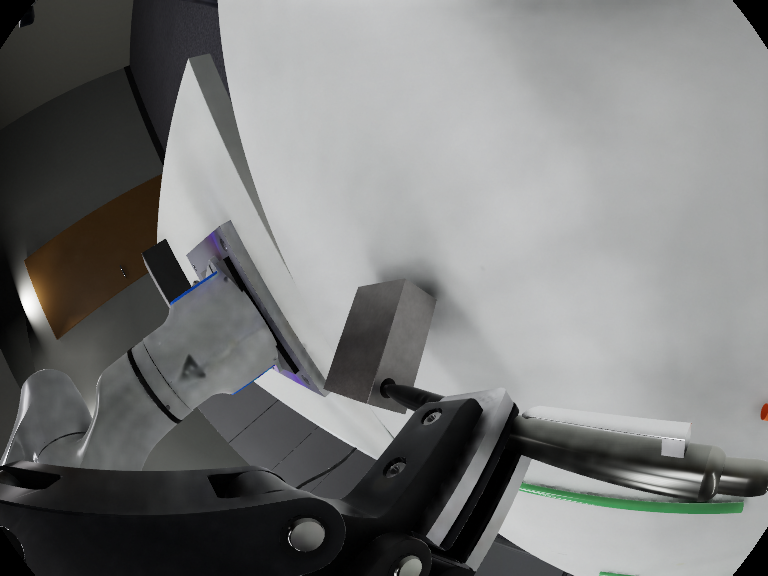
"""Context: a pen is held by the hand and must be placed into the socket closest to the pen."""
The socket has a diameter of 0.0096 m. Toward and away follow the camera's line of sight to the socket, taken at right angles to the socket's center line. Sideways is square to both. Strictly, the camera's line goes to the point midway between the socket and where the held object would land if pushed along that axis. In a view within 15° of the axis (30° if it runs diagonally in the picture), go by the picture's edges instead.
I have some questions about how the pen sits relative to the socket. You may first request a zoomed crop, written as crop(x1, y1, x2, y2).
crop(350, 340, 450, 440)
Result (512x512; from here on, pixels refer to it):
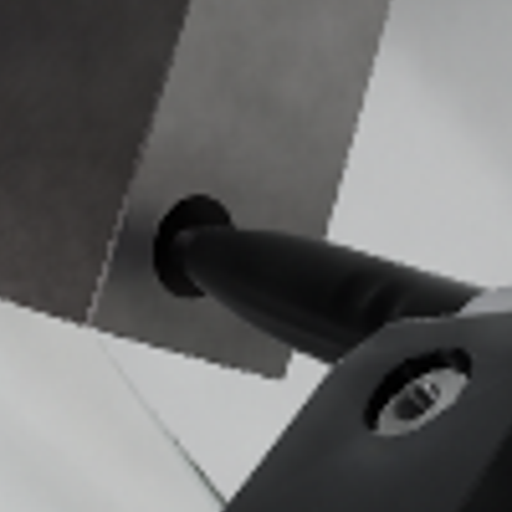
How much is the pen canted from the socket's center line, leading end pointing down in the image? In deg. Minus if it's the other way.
-4
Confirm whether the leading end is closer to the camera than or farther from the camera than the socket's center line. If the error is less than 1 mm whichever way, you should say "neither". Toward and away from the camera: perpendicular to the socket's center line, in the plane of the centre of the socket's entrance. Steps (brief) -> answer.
Leading end at x=187, y=248, socket at x=195, y=247
Gap along the axis ≈ 1.3 mm
Pushed straight in, it lands at x=178, y=246
Its miss has a component of 16.3 px closer to the camera
Scale that way ≈ 8.5 px/mm
Offset = 16.3 / 8.5 = 1.9 mm
Final answer: Closer
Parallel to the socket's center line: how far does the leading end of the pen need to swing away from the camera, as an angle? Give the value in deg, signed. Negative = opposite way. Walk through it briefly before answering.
Leading end at x=187, y=248
30 mm back along its center line: x=347, y=309
If it were straight, that would be at x=444, y=302
The difference has a component of 79.4 px closer to the camera
At about 9.05 px/mm, that's 79.4 / 9.05 = 8.8 mm
Its back end leans asin(8.8 / 30) = 17° that way, so its leading end points farther from the camera
Final answer: -17
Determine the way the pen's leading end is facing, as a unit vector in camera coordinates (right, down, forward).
[-0.37, 0.15, 0.92]
